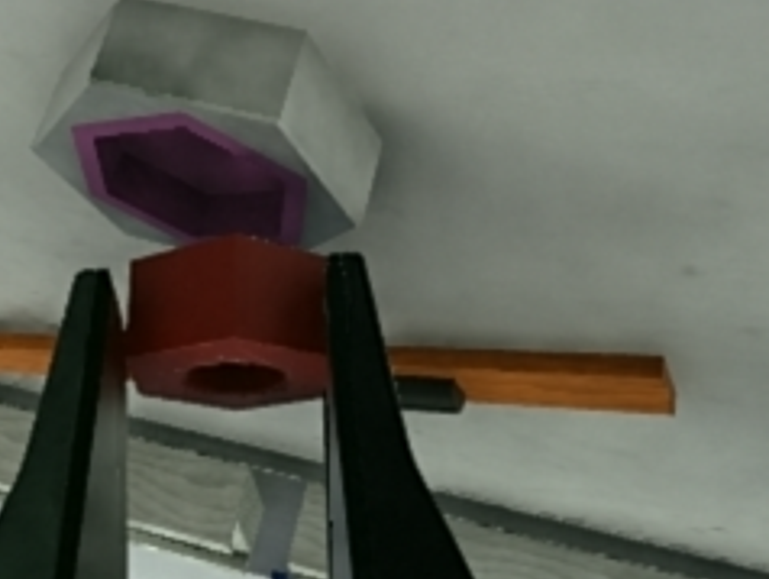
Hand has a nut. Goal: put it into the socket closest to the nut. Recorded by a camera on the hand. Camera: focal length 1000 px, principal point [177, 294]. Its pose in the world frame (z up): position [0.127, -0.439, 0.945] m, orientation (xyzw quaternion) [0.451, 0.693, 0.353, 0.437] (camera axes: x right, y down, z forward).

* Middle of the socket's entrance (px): [190, 187]
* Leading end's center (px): [236, 282]
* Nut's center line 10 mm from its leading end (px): [235, 351]
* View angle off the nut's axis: 67.2 degrees
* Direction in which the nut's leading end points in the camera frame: [0.03, -0.93, 0.38]
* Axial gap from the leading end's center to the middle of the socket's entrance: 14.9 mm
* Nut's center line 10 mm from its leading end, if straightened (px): [216, 348]
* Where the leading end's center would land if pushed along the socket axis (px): [263, 191]
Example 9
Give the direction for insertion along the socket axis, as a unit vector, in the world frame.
[0.00, 0.00, -1.00]
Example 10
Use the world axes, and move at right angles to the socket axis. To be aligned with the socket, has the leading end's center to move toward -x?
No
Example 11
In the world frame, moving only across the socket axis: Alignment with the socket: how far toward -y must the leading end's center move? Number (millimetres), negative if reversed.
9.7
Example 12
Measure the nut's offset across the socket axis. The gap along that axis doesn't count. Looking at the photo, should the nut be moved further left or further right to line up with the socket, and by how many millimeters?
Further left, 10.5 mm
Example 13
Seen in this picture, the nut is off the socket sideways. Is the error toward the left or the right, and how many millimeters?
Toward the right, 10.5 mm
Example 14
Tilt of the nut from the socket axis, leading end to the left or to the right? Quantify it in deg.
Left, 15.1 degrees
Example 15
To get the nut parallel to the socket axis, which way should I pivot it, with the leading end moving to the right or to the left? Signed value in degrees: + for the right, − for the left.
15.1
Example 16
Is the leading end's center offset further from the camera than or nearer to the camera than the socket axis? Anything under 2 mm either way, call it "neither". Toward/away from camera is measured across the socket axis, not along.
Nearer
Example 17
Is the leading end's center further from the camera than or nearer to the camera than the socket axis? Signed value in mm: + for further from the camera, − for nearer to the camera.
-5.8
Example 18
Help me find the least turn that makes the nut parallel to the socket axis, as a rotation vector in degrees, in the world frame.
[15, 3, 0]
